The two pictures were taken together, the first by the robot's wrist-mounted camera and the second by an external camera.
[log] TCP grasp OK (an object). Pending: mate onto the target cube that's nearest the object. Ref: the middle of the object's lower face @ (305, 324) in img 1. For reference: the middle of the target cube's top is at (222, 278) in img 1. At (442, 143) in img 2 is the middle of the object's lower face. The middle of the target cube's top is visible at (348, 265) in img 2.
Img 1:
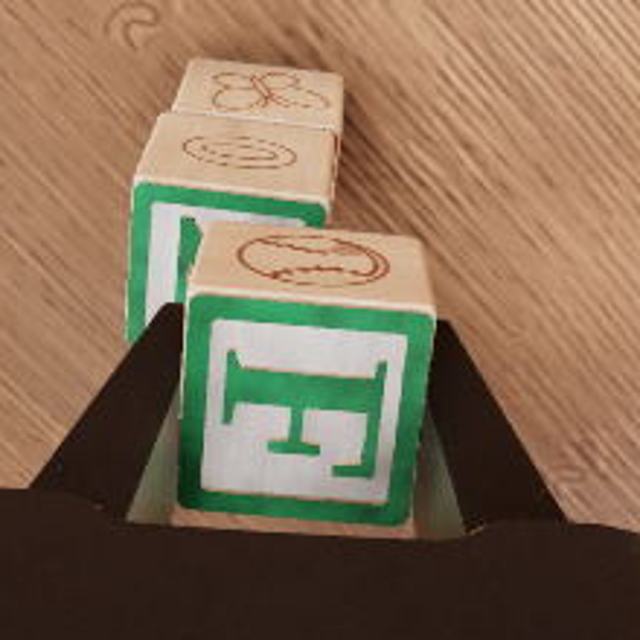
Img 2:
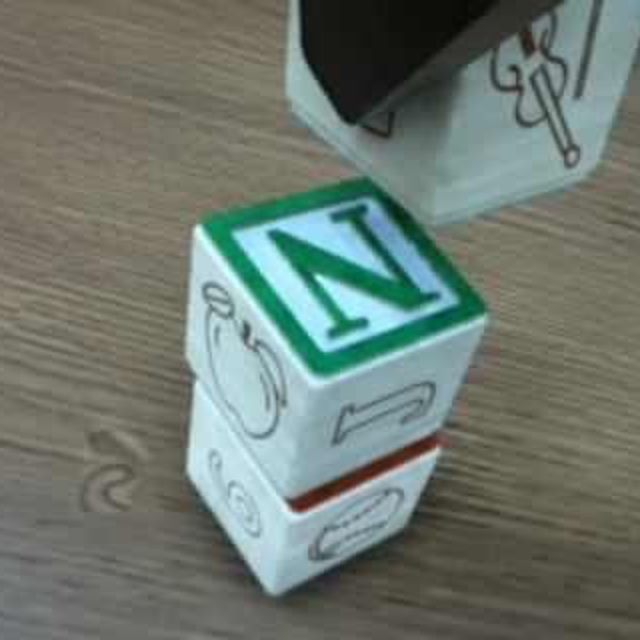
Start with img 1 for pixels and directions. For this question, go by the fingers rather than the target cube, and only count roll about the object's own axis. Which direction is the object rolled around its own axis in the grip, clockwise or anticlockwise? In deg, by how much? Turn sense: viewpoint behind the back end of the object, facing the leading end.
1° clockwise
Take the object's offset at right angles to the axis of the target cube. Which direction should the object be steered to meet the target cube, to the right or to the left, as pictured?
It should be steered to the left.
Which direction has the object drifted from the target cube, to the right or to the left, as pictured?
It has drifted to the right.
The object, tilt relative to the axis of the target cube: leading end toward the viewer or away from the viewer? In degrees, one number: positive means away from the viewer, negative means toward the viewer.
9
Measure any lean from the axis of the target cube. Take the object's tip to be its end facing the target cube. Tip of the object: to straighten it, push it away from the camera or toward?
Toward
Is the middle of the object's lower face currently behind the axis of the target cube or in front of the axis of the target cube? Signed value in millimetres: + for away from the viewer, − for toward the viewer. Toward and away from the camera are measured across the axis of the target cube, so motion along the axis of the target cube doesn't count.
-3
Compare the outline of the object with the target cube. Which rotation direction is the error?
Counterclockwise
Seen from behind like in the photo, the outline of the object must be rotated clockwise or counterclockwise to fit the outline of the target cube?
clockwise
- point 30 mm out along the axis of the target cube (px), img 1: (199, 386)
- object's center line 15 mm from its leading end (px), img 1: (303, 367)
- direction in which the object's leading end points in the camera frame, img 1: [0.02, -0.27, 0.96]
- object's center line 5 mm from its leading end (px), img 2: (449, 107)
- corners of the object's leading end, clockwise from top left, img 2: (283, 106), (453, 73), (593, 179), (428, 231)
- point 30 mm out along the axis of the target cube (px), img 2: (399, 69)
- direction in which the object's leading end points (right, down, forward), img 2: [-0.23, 0.65, 0.73]
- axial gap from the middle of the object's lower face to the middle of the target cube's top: 15 mm
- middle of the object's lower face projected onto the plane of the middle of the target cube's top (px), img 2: (414, 229)
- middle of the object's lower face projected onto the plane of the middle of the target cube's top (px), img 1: (309, 274)
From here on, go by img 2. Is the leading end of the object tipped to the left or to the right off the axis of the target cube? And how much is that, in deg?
6° right
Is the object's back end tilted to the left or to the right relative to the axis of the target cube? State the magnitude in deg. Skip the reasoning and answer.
6° left
